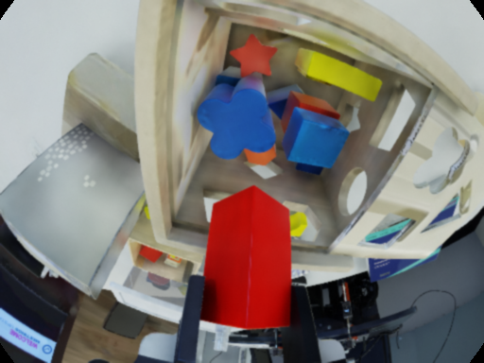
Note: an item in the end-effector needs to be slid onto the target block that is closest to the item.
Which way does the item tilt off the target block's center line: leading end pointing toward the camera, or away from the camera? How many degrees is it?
toward, 14 degrees

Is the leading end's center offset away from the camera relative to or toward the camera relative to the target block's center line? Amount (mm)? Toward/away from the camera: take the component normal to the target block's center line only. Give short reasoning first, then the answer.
Leading end at [251, 206], target block at [260, 152]
Gap along the axis ≈ 67.3 mm
Pushed straight on, it lands at [256, 143]
Its miss has a component of 8.9 px toward the camera
Scale that way ≈ 1.08 px/mm
Offset = 8.9 / 1.08 = 8.2 mm
Final answer: toward, 8.2 mm

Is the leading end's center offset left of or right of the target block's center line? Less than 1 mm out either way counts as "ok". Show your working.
Leading end at [251, 206], target block at [260, 152]
Gap along the axis ≈ 67.3 mm
Pushed straight on, it lands at [256, 143]
Its miss has a component of 4.5 px left
Scale that way ≈ 1.25 px/mm
Offset = 4.5 / 1.25 = 3.6 mm
Final answer: left

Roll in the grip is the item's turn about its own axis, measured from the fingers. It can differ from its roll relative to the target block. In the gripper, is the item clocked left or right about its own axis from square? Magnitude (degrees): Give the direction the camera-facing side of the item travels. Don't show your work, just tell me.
right, 36 degrees

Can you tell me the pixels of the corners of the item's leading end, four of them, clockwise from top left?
[212, 203], [254, 183], [290, 208], [248, 222]

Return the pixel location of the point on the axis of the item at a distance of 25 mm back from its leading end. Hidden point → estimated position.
[248, 252]

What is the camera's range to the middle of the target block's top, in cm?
16.3 cm

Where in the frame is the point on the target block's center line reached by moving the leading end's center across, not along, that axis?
[257, 216]

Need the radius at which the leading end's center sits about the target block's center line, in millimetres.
9.0 mm
